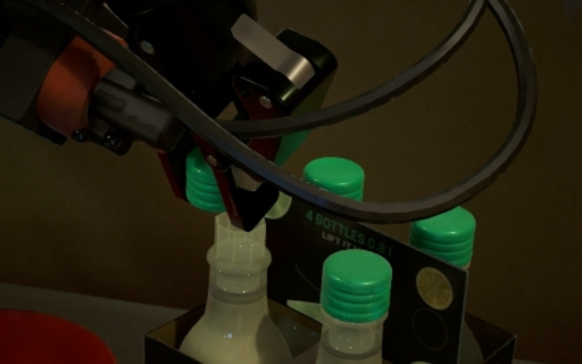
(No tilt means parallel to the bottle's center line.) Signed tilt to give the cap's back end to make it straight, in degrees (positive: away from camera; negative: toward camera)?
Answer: +5°
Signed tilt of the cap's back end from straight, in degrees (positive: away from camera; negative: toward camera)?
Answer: -5°
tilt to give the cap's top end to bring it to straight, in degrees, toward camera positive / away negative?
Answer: -5°
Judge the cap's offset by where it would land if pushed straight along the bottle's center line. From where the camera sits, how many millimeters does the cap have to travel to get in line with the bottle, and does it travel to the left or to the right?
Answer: 9 mm, to the right
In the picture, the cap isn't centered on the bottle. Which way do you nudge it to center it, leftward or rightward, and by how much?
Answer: Rightward, 9 mm
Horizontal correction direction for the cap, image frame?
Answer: right
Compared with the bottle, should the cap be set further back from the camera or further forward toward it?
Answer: Further forward
